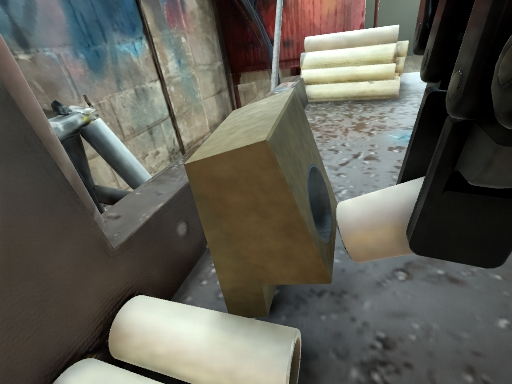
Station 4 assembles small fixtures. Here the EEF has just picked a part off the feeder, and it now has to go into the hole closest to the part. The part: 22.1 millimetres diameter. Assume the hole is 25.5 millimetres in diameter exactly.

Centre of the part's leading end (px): [348, 231]
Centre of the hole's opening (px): [320, 202]
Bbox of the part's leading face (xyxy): [335, 202, 361, 263]
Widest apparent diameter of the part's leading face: 64 px
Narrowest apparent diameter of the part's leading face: 19 px
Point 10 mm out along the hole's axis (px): [350, 197]
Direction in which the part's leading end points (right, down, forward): [-0.79, 0.31, 0.53]
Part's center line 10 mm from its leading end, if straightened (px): [379, 228]
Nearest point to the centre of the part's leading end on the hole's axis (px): [339, 199]
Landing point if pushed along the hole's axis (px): [331, 233]
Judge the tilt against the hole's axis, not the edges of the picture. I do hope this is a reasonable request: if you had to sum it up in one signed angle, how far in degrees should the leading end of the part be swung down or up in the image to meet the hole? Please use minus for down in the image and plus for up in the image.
+7°
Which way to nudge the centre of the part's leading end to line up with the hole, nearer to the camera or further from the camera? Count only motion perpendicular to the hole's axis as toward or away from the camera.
Nearer
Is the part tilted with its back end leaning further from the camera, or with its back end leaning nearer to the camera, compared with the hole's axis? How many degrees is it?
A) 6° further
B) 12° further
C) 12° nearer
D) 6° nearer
D
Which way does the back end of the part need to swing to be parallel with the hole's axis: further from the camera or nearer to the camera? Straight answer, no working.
Further
